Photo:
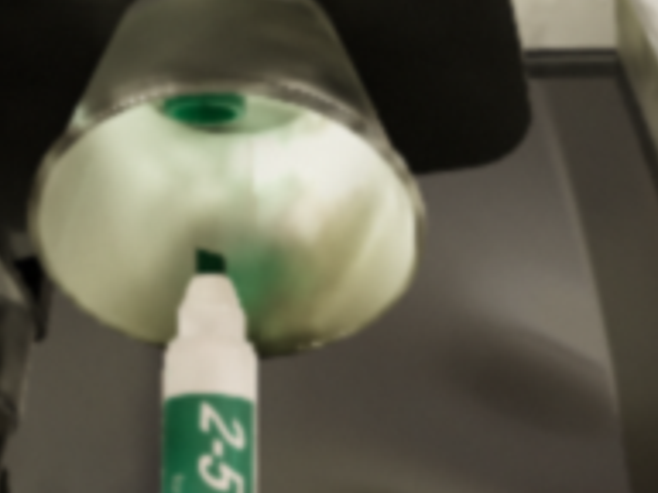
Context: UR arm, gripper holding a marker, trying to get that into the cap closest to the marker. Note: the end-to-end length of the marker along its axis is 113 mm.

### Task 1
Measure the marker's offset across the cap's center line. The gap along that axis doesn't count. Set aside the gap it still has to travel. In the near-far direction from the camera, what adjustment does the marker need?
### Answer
Move it farther from the camera.

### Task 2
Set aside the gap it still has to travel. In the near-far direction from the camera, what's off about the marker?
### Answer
It's too near the camera.

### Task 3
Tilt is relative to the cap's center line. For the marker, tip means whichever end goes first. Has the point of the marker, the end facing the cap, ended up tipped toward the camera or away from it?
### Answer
Away from it

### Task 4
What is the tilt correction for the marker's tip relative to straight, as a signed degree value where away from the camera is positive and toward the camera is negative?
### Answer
-12.9°
